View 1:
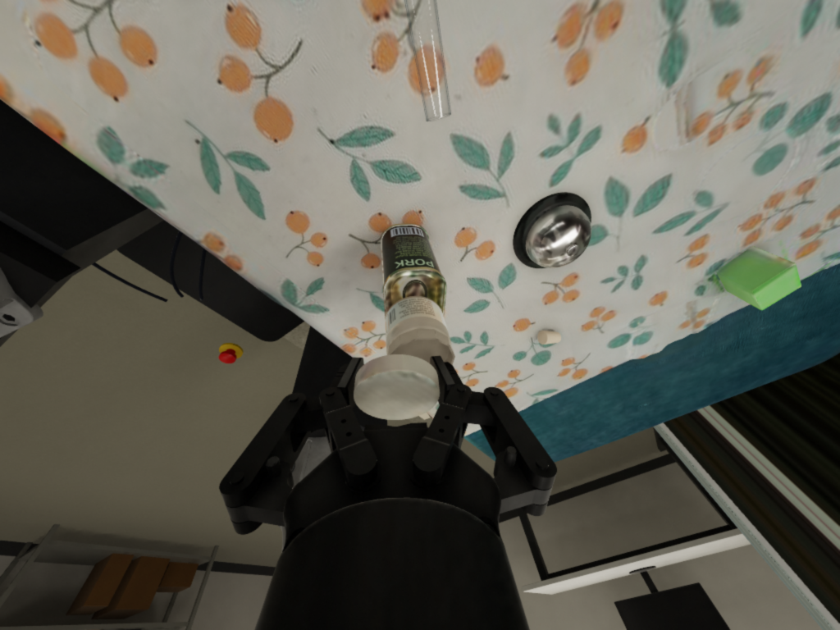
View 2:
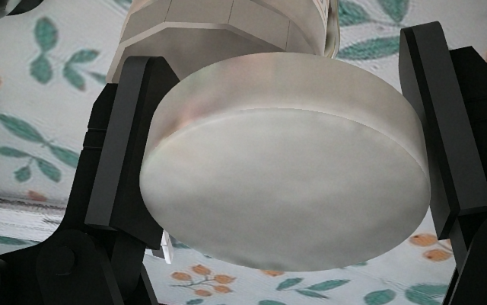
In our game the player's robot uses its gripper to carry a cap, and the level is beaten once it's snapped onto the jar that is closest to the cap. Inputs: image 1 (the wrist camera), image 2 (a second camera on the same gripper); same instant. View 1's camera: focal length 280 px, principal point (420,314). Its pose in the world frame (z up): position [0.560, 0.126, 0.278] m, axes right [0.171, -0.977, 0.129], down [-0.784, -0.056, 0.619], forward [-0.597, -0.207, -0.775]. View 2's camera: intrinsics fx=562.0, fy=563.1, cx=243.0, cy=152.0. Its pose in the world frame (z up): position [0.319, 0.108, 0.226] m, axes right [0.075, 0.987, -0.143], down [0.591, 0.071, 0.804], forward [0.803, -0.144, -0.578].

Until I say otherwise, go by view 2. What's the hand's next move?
Swing the cap's back end 3 degrees left and 3 degrees away from the camera, pivoting on its leading end. Shift the cap 17 mm left and 6 mm away from the camera. Then push it straight on.
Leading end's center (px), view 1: (397,381)
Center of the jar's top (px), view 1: (421,362)
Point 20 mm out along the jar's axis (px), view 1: (425,384)
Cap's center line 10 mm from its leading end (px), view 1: (397,394)
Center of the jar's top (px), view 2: (211,103)
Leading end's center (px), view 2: (284,154)
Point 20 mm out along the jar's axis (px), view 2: (194,176)
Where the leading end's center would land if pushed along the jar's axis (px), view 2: (291,99)
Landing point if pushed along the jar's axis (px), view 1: (395,364)
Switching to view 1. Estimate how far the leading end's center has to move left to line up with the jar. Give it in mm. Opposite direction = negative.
-18
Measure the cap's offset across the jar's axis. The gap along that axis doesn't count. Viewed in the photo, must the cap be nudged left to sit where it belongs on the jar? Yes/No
No
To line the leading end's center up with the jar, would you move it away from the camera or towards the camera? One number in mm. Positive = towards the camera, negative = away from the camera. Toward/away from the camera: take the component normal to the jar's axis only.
-1
